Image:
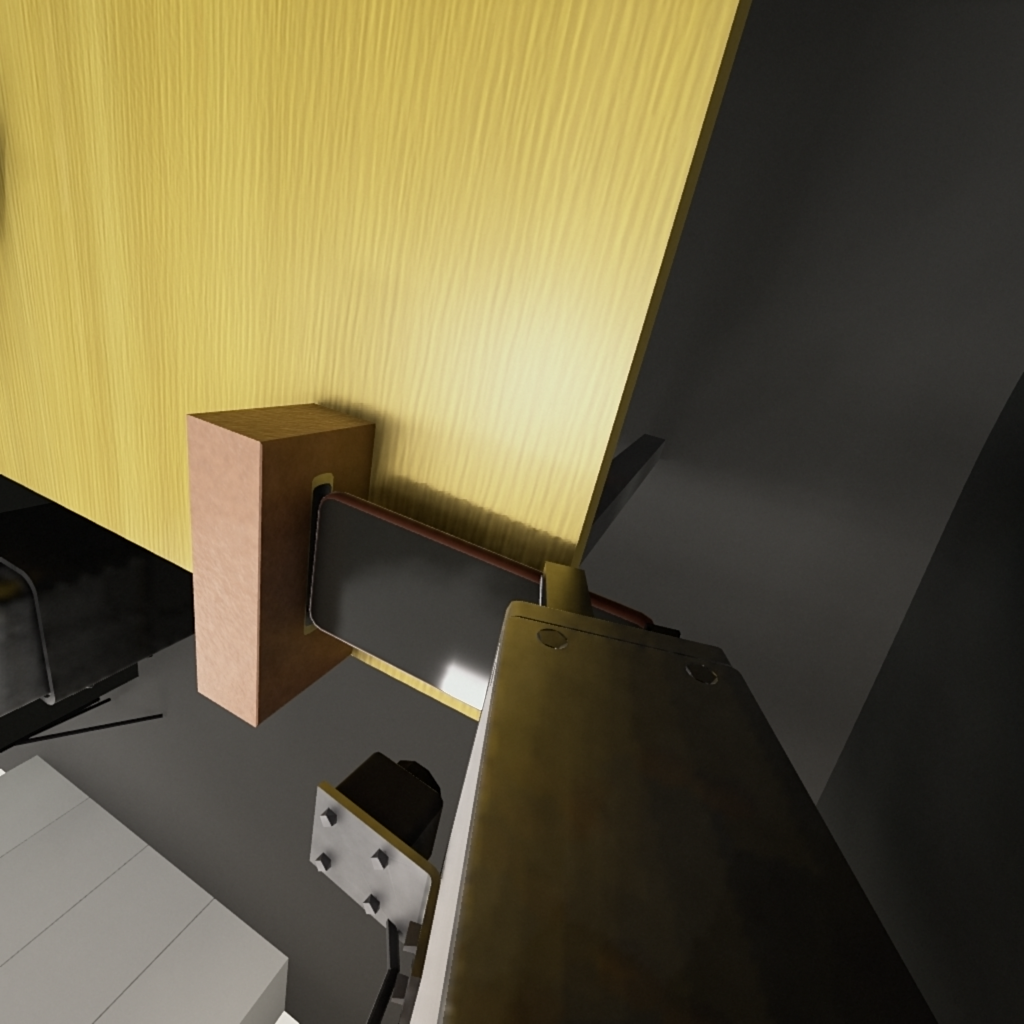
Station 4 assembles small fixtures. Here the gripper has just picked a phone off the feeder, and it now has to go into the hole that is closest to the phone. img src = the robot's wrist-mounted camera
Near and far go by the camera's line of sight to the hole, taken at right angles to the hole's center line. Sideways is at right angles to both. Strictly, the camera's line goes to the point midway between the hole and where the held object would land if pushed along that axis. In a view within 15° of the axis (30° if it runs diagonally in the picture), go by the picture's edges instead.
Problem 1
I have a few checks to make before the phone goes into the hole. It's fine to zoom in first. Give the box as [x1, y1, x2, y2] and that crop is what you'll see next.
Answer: [280, 410, 580, 710]
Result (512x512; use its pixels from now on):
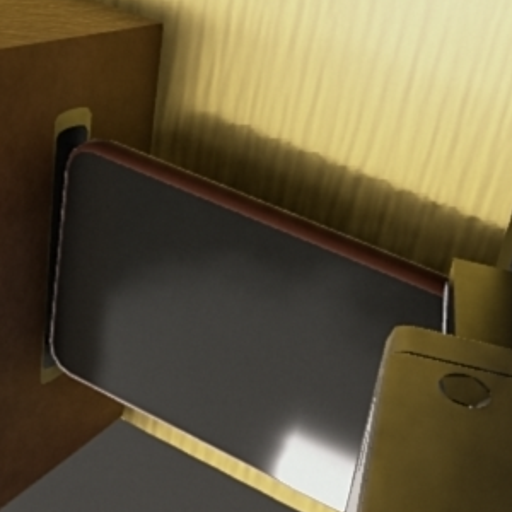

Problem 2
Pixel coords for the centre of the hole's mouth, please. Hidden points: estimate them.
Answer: [64, 251]

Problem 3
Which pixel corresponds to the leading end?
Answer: [65, 251]

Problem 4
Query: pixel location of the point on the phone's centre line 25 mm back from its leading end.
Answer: [137, 284]

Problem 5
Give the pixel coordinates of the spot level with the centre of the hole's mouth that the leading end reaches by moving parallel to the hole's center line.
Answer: [60, 249]

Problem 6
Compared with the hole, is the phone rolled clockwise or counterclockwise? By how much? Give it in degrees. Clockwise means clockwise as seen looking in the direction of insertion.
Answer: 1° clockwise

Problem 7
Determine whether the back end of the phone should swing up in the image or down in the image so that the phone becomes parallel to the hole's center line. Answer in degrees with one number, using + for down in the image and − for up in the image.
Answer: 0

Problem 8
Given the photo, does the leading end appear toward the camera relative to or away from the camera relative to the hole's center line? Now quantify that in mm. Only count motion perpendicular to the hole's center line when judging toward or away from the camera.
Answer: 2.6 mm toward

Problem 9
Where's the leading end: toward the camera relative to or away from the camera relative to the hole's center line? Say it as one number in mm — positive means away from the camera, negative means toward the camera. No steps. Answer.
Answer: -2.6

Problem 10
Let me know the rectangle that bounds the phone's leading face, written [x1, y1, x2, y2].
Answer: [46, 141, 86, 354]

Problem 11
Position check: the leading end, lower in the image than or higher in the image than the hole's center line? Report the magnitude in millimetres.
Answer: 0.1 mm higher

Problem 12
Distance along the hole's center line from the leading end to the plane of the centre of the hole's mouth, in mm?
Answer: 2.0 mm

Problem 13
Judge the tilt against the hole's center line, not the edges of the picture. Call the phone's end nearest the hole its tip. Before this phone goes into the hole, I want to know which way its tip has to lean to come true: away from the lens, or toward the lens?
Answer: Away from the lens

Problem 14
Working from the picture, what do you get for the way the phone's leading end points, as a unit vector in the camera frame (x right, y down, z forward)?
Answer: [-0.90, -0.34, 0.27]

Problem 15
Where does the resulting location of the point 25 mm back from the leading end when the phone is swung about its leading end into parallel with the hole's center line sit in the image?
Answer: [136, 283]
